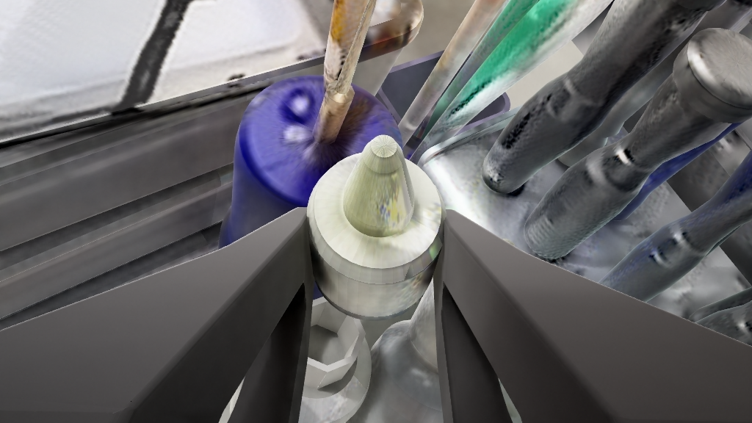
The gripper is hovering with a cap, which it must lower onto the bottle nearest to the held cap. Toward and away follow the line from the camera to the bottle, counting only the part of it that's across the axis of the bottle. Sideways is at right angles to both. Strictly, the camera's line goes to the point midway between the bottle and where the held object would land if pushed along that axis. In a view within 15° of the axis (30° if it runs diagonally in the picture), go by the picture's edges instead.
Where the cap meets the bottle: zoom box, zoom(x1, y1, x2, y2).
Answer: zoom(180, 73, 530, 423)
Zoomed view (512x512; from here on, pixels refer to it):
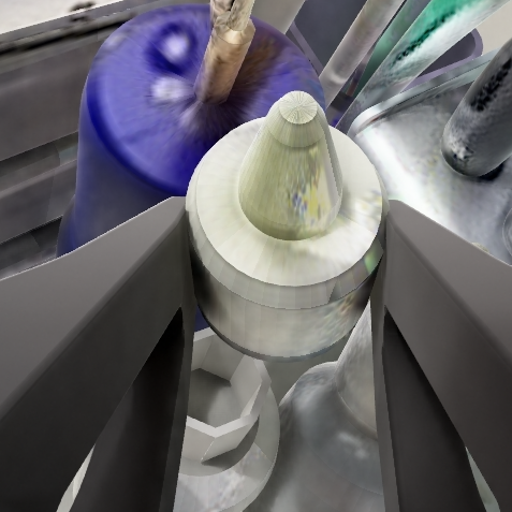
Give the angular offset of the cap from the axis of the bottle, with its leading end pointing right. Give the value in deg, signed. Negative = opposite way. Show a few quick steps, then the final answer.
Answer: Leading end at [280, 277]
30 mm back along its center line: [286, 155]
If it were straight, that would be at [344, 160]
The difference has a component of 53.2 px left
At about 10.18 px/mm, that's 53.2 / 10.18 = 5.2 mm
Its upper end leans asin(5.2 / 30) = 10° that way, so its leading end points right
=> 10
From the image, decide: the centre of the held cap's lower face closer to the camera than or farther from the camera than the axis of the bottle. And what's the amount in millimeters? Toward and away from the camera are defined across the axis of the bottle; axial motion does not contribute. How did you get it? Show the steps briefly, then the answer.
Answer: Leading end at [280, 277], bottle at [214, 380]
Gap along the axis ≈ 36.9 mm
Pushed straight on, it lands at [231, 366]
Its miss has a component of 19.6 px farther from the camera
Scale that way ≈ 6.01 px/mm
Offset = 19.6 / 6.01 = 3.3 mm
=> 3.3 mm farther
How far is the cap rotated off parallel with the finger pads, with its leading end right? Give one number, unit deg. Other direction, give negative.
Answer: -1
